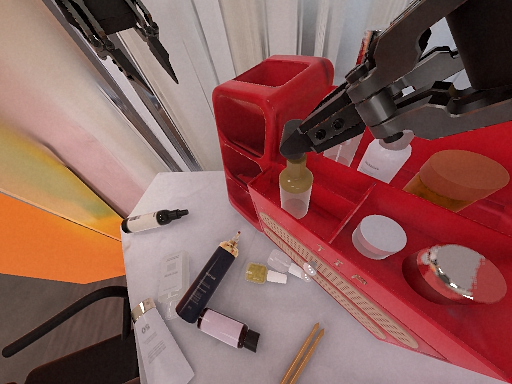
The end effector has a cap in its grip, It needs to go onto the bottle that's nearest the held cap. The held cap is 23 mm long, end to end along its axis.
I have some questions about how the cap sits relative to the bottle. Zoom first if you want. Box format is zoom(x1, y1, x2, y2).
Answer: zoom(230, 130, 330, 230)
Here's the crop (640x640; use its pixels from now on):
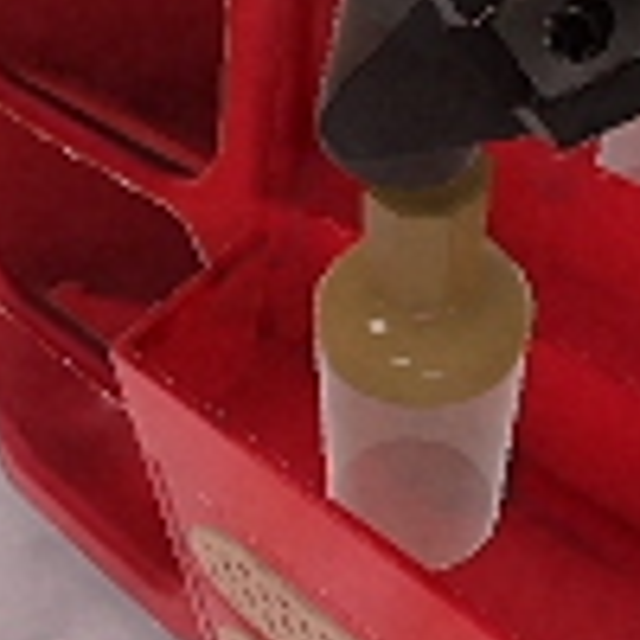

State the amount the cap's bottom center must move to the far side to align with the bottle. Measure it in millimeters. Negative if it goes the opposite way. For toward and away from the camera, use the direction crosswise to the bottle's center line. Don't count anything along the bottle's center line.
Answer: -3.0

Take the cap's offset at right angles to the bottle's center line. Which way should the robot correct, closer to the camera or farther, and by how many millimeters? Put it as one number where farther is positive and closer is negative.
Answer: -3.0 mm

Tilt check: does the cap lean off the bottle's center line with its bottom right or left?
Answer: Left

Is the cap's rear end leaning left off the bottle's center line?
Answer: No

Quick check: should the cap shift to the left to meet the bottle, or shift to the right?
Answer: It should shift to the right.

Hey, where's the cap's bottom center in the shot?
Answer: (394, 134)

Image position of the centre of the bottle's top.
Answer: (427, 174)

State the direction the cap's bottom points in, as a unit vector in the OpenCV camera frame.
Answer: [-0.05, 0.53, 0.84]

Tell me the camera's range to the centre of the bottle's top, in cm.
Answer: 14.3 cm

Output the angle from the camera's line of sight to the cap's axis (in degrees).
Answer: 49 deg

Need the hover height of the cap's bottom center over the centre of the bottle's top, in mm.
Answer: 4.5 mm

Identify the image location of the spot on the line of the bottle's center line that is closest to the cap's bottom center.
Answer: (428, 148)

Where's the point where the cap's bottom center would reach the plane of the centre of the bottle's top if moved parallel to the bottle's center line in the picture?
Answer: (394, 160)
